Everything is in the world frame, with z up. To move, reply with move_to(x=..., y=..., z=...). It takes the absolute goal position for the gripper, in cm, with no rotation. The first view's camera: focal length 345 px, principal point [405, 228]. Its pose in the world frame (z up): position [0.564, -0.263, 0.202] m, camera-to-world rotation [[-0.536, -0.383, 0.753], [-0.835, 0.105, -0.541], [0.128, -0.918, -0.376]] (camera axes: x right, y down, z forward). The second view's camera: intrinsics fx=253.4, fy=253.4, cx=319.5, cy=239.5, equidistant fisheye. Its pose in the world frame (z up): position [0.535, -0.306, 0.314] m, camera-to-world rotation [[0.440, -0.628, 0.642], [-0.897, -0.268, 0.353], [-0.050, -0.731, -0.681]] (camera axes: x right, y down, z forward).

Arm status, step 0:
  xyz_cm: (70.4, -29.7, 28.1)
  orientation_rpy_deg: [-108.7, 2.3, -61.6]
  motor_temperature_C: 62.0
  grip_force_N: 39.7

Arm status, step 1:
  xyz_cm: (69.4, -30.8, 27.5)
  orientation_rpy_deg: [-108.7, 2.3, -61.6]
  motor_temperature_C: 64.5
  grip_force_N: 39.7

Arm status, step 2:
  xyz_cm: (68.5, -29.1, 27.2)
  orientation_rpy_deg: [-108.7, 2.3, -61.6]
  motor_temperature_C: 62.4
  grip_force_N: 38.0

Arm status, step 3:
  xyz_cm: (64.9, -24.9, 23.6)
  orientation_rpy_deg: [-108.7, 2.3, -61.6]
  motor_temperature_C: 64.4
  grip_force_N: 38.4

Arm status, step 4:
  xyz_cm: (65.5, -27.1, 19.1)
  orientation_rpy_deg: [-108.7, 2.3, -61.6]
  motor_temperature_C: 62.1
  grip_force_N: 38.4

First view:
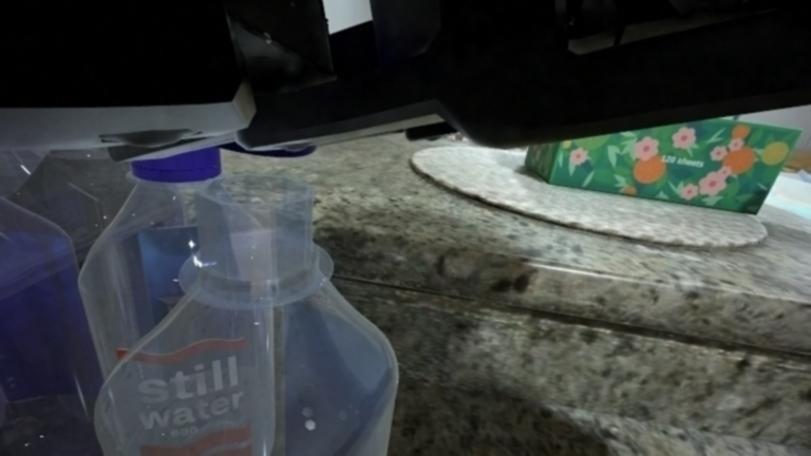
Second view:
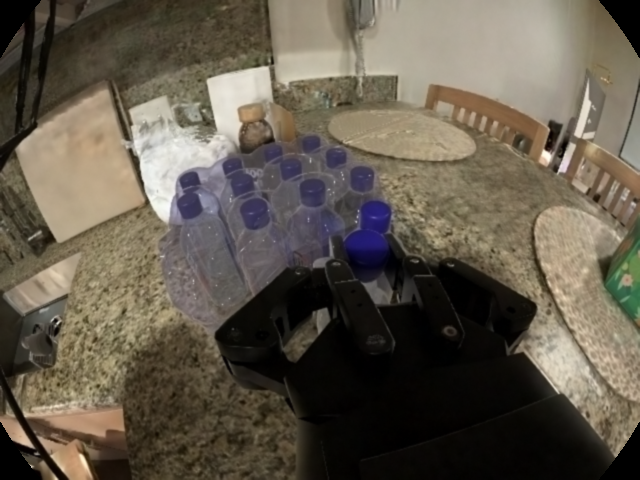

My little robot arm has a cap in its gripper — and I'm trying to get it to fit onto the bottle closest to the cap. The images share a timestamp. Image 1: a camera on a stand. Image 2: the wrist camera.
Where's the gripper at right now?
(65.5, -27.1, 19.1)
